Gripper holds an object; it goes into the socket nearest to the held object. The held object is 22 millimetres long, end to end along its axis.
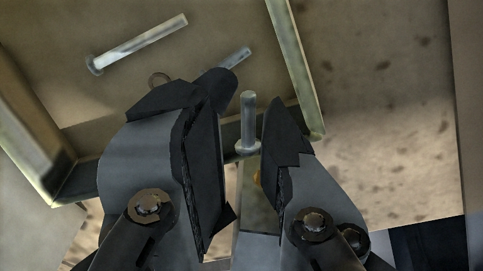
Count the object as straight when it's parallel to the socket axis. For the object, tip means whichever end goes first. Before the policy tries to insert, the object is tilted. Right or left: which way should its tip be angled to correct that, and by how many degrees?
Left, 8 degrees
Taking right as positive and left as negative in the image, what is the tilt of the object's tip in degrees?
8°
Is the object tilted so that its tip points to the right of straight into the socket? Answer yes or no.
yes
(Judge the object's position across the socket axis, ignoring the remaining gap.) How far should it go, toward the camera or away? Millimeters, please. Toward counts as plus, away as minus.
+1.0 mm
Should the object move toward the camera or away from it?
toward
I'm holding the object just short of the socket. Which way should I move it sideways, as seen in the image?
Right.
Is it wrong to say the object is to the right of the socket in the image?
Yes
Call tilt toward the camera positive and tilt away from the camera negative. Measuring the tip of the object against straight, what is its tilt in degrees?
-7°
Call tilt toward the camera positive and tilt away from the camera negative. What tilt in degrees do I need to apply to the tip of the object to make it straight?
+7°
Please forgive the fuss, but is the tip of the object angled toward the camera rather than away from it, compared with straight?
No
